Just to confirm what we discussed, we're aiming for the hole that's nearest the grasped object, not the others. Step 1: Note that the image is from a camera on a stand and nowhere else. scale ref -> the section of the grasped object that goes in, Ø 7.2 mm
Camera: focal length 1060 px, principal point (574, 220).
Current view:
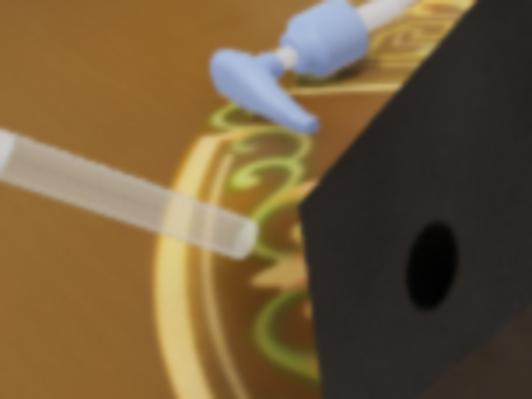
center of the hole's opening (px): (431, 266)
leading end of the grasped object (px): (246, 239)
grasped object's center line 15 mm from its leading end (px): (121, 196)
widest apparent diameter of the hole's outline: 87 px
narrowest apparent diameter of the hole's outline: 47 px
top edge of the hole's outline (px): (439, 222)
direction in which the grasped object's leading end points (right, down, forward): [0.68, 0.32, 0.66]
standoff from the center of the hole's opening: 27.7 mm
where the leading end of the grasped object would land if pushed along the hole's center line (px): (443, 275)
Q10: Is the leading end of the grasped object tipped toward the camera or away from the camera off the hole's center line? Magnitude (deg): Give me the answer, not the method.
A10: away, 3°
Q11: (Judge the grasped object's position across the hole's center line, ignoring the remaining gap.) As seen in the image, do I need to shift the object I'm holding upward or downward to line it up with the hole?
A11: upward
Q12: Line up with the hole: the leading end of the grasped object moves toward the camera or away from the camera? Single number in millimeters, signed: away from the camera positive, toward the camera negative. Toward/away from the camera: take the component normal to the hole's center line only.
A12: 3.3
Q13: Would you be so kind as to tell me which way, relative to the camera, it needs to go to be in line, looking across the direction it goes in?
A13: Away from the camera
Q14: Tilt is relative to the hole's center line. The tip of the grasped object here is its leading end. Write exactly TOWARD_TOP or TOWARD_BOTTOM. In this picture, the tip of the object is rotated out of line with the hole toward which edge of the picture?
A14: TOWARD_BOTTOM
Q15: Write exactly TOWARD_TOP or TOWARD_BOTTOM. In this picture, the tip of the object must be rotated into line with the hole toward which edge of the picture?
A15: TOWARD_TOP
